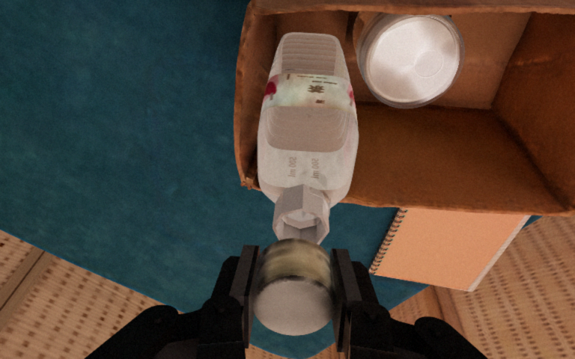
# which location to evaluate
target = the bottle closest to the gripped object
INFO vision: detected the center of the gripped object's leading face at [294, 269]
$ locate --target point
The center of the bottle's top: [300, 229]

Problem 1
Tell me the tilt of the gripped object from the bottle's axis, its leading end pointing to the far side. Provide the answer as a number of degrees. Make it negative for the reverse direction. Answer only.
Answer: 9.8
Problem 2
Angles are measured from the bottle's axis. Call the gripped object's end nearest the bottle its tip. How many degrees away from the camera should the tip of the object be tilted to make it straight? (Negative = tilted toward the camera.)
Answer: -9.8°
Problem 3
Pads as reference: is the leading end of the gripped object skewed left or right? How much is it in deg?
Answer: Left, 0.2°
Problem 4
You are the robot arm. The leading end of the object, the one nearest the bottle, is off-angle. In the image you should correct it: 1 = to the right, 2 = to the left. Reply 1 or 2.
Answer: 1
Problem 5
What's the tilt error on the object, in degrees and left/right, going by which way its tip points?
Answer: 1.8° left
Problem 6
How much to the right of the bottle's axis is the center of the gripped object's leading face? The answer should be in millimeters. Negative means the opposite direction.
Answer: -2
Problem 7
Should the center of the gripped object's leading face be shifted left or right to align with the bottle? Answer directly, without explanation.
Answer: Right
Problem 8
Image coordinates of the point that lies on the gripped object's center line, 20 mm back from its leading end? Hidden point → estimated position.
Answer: [294, 305]
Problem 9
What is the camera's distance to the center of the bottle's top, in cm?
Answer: 17.7 cm
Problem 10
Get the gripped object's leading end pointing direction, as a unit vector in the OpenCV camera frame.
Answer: [0.02, -0.46, 0.89]
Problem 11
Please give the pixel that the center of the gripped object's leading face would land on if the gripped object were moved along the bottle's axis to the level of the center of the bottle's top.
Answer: [296, 230]
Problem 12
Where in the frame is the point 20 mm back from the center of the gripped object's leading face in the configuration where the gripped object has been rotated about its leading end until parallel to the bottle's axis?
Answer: [292, 311]
